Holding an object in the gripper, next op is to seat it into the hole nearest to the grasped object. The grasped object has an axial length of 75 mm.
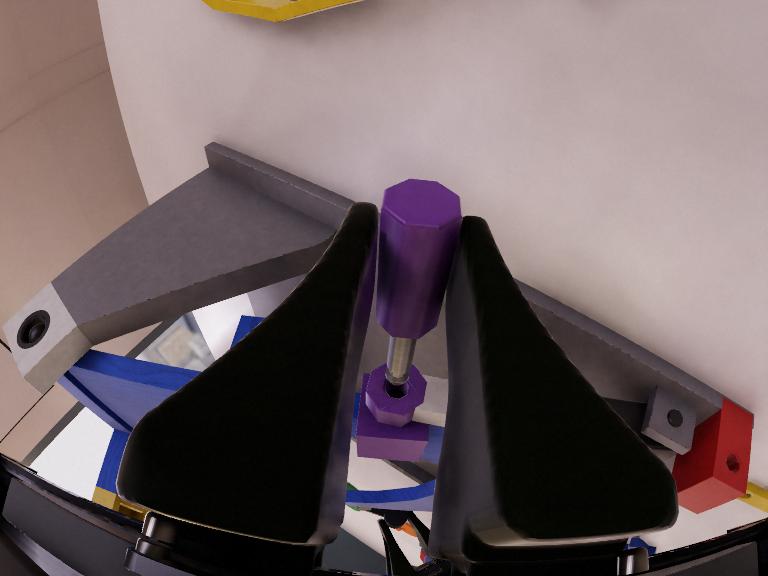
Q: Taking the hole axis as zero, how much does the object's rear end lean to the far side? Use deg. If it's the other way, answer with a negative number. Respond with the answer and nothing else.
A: -1
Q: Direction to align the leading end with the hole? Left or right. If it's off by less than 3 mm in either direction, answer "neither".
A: neither
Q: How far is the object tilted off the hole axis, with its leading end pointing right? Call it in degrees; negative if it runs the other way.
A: -1
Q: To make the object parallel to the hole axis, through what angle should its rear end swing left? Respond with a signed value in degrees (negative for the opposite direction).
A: 1
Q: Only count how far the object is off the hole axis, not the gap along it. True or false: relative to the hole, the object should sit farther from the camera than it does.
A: True
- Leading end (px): (396, 380)
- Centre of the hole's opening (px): (397, 387)
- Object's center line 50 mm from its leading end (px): (411, 284)
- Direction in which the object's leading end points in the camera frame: [-0.04, 0.65, 0.76]
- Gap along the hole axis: 11.8 mm
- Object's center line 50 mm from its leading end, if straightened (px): (408, 281)
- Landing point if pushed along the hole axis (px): (394, 395)
